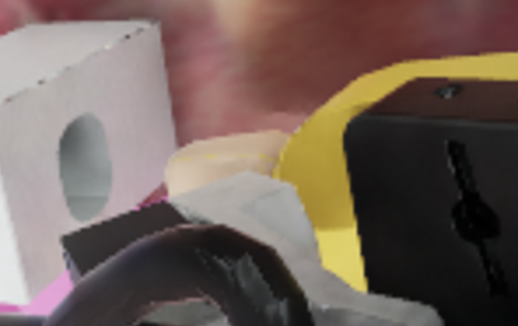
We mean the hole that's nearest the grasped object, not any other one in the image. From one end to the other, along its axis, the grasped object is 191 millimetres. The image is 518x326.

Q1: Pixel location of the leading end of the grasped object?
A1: (183, 182)
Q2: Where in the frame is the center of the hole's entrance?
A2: (86, 167)
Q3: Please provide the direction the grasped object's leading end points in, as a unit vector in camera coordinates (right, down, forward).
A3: [-0.83, -0.04, 0.56]
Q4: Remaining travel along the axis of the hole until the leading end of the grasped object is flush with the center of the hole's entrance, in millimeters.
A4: 20.3 mm
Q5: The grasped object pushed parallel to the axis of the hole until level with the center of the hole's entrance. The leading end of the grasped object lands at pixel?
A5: (118, 179)
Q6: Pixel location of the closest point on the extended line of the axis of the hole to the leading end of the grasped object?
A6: (154, 170)
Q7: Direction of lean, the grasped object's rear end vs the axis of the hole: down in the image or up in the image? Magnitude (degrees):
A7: 0°
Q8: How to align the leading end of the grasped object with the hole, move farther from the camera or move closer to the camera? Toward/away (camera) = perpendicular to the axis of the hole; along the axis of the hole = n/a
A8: Closer
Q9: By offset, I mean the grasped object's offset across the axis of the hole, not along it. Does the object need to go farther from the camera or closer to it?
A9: Closer to the camera, by 17.5 mm.
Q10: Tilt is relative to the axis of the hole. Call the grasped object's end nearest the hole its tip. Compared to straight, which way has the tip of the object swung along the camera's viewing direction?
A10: Away from the camera
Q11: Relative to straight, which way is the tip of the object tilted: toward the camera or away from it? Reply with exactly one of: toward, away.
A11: away
